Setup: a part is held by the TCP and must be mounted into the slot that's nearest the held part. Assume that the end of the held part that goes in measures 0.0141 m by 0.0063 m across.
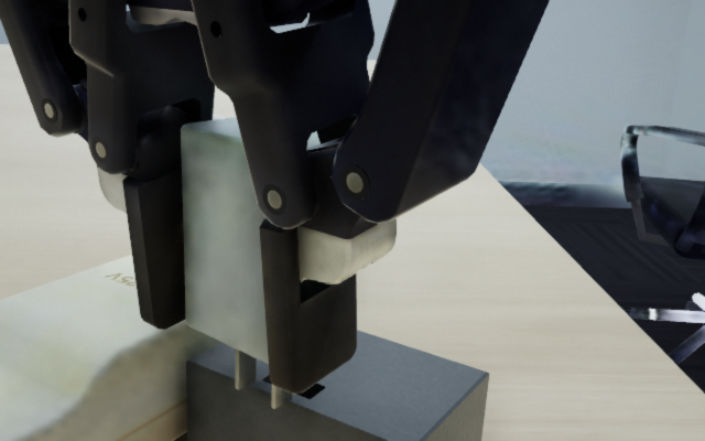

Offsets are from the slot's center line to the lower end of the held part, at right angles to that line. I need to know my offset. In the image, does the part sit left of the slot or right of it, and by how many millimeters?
Left of it, 7 mm
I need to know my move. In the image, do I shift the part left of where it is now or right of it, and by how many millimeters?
Right of it, 7 mm
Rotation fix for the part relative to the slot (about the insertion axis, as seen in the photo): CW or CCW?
CCW
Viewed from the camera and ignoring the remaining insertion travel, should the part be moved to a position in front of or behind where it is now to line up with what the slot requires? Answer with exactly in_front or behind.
behind
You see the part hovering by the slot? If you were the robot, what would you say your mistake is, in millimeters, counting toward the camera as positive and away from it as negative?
+7 mm
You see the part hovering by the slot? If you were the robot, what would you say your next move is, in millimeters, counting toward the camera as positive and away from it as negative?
-7 mm
